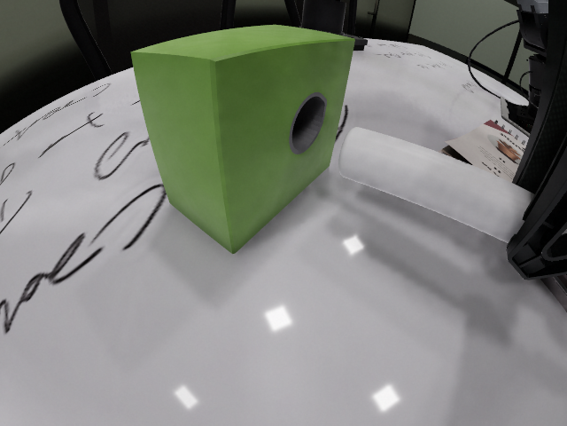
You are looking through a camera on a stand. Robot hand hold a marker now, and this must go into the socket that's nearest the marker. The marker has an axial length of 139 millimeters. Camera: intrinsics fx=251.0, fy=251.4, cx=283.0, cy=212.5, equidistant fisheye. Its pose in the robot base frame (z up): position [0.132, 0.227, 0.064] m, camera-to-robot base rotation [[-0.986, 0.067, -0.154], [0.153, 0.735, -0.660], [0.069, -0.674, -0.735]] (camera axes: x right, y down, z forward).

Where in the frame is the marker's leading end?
(347, 151)
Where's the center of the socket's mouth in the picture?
(309, 123)
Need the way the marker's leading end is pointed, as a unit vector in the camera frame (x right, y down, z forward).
[-0.83, -0.36, 0.44]
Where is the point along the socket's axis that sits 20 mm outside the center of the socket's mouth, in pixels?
(370, 149)
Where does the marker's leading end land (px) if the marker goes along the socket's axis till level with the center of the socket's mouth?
(317, 137)
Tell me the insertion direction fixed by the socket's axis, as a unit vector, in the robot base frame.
[0.70, -0.72, 0.00]
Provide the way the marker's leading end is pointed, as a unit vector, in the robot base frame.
[0.72, -0.68, -0.14]
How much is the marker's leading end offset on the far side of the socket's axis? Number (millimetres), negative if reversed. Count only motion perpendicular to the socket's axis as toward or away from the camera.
9.7
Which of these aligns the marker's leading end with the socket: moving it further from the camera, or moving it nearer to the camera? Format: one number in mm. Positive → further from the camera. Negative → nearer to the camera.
-9.7
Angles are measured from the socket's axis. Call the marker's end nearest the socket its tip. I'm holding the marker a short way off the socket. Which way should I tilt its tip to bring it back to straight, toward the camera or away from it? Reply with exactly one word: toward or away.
toward
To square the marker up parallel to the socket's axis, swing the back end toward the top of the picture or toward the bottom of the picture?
Down
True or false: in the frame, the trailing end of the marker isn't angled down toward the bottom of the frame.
True
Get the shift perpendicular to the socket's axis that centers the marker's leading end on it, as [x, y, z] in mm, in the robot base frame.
[4.7, 4.6, 7.9]
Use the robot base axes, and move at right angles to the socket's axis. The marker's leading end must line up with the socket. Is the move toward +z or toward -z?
+z
